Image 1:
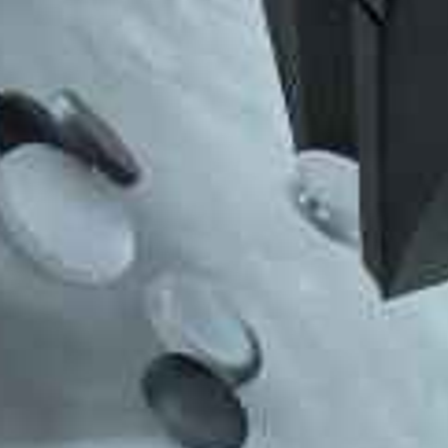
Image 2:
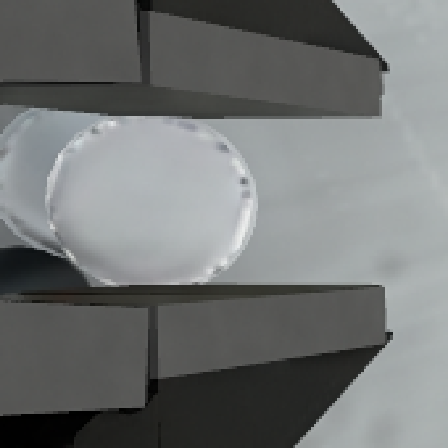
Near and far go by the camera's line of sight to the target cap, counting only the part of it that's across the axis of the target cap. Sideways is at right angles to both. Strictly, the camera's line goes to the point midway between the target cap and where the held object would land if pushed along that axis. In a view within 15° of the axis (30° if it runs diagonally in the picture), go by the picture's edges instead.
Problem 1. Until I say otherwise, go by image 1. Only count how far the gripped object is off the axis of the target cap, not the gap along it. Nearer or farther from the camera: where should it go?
nearer
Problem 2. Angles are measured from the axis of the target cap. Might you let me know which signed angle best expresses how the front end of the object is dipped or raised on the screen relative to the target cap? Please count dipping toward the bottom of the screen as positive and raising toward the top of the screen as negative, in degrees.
+15°
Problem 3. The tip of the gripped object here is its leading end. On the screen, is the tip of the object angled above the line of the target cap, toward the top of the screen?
No
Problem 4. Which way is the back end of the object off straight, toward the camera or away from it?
Toward the camera, by 10°.
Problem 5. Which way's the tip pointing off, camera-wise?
Away from the camera.
